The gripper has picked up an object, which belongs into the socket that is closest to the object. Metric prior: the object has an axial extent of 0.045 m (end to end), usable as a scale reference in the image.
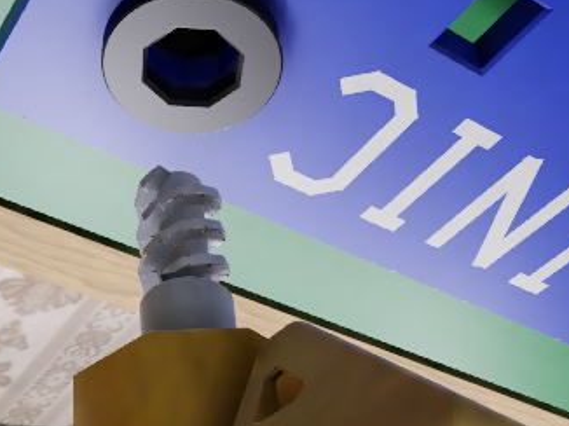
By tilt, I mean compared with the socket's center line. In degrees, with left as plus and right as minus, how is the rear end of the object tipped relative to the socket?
-3.4°
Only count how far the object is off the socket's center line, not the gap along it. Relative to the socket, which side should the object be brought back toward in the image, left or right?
Right
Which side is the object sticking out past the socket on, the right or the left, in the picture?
left
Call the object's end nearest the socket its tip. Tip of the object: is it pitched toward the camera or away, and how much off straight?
Toward, 2.0°
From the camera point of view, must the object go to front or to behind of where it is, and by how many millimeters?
To front, 1.9 mm
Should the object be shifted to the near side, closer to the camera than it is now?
Yes
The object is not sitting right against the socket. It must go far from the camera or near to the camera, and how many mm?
Near to the camera, by 1.9 mm.
